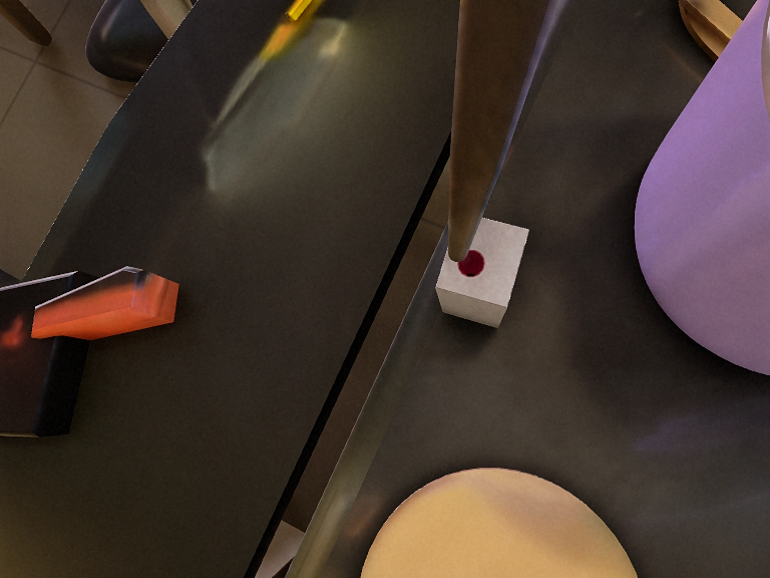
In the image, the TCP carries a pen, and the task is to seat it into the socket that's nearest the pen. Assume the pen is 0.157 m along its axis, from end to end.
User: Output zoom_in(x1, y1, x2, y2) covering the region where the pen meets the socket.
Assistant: zoom_in(410, 190, 530, 310)
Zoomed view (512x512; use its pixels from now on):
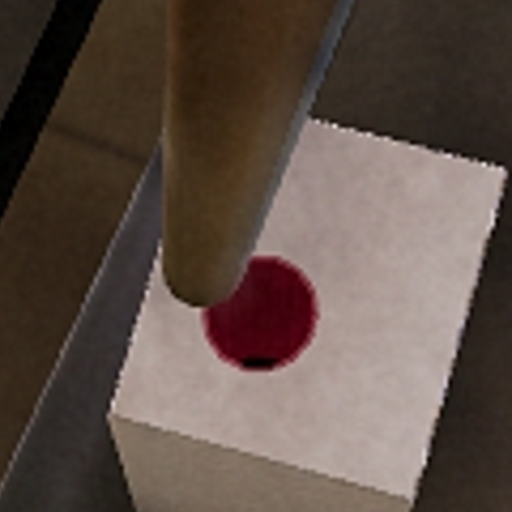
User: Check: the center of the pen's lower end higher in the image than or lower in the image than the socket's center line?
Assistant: lower
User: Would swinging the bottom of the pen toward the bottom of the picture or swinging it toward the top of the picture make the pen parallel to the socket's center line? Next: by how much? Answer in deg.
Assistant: 0°
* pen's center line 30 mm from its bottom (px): (244, 60)
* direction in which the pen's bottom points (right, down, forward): [0.08, 0.18, 0.98]
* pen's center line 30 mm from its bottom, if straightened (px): (187, 64)
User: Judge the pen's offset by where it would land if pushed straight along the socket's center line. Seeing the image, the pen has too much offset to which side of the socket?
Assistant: The left
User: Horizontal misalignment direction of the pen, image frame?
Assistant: left
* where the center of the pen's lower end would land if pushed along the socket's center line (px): (209, 370)
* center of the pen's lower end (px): (202, 270)
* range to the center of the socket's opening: 13.8 cm
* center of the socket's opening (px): (260, 313)
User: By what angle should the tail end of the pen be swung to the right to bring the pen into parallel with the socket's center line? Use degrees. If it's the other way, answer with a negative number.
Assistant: -4
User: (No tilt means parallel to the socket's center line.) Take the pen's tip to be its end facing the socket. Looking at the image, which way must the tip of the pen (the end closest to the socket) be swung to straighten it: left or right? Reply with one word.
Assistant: right
